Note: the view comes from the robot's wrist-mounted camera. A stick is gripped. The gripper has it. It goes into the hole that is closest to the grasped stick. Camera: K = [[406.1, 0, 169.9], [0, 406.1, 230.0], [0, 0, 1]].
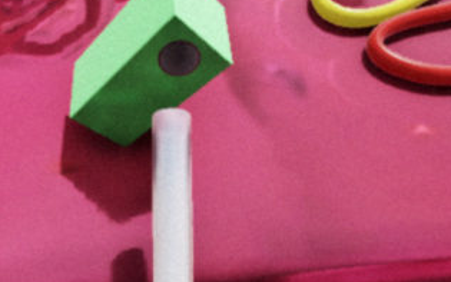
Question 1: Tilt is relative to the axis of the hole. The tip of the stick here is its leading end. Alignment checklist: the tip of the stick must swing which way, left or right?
left

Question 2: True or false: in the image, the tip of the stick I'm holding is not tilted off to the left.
True

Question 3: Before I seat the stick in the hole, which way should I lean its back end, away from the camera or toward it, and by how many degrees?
Toward the camera, by 21 degrees.

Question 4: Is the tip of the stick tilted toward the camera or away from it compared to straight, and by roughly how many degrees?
Toward the camera, 21°

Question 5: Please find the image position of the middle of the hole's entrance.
(179, 59)

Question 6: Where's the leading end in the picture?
(171, 116)

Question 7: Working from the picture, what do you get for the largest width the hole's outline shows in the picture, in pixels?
37 px

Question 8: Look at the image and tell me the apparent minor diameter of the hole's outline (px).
31 px

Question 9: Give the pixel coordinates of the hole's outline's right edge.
(198, 57)

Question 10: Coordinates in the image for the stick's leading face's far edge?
(172, 123)

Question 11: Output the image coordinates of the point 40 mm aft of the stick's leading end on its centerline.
(173, 269)

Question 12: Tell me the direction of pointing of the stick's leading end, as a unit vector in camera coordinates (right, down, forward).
[-0.01, -0.99, 0.12]

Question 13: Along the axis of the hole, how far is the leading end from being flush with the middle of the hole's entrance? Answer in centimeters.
2.13 cm

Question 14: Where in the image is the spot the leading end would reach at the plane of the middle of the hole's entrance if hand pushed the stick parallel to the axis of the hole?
(168, 59)
